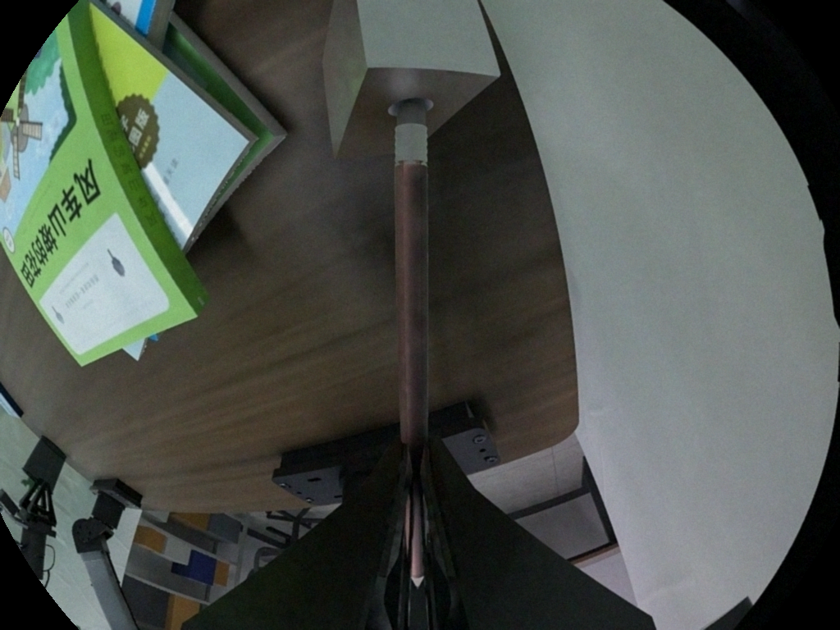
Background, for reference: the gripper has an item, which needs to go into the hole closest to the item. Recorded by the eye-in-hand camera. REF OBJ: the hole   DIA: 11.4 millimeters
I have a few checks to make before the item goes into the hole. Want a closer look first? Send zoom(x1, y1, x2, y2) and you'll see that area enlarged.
zoom(330, 70, 510, 250)
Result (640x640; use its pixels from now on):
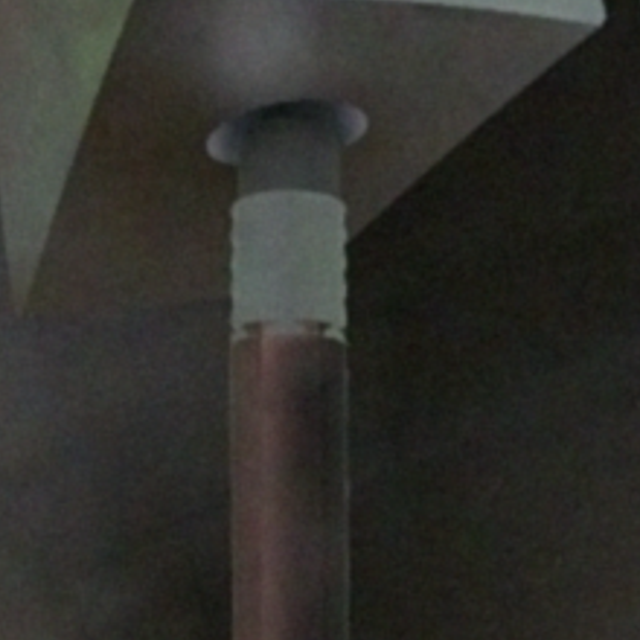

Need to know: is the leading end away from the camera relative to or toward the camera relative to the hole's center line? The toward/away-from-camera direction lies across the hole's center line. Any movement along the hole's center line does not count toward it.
toward

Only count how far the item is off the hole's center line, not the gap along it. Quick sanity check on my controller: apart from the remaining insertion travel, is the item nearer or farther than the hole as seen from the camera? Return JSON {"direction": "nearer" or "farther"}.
{"direction": "nearer"}

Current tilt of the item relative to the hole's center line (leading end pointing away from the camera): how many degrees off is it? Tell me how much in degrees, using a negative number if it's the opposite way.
-1

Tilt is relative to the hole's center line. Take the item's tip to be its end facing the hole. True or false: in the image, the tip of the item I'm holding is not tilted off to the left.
True

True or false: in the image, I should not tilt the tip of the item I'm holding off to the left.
False
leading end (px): (288, 131)
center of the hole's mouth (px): (287, 134)
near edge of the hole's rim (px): (280, 102)
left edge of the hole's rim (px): (207, 149)
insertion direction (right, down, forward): [-0.16, -0.96, -0.22]
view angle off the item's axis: 67 degrees
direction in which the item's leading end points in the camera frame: [-0.01, -0.97, -0.24]
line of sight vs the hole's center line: 66 degrees

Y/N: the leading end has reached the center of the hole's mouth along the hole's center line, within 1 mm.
yes
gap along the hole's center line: 0.7 mm
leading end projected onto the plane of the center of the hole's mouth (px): (286, 122)
